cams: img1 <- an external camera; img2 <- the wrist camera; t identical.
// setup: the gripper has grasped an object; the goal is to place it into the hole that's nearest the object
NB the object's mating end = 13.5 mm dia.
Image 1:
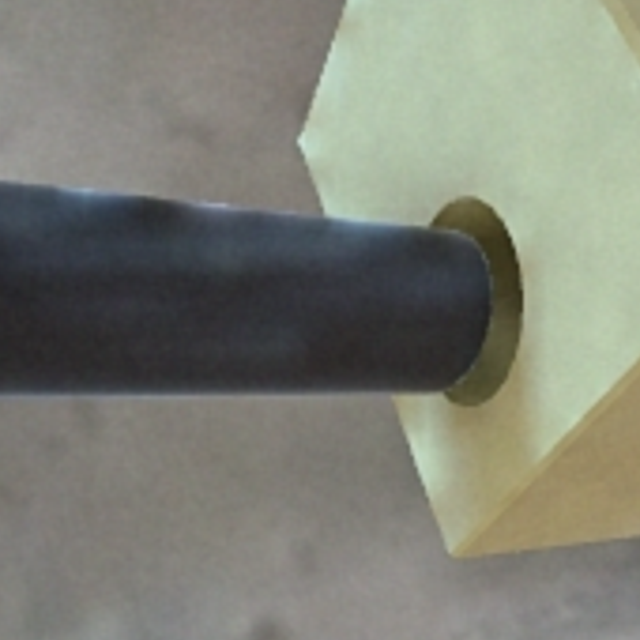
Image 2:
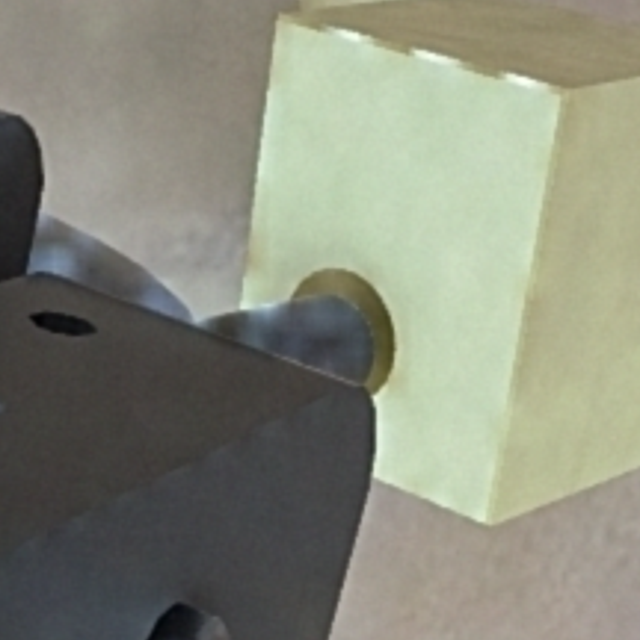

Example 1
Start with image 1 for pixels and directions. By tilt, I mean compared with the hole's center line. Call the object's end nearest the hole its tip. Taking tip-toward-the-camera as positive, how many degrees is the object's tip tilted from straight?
-5.1 degrees
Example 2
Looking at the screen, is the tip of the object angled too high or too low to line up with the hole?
Too low
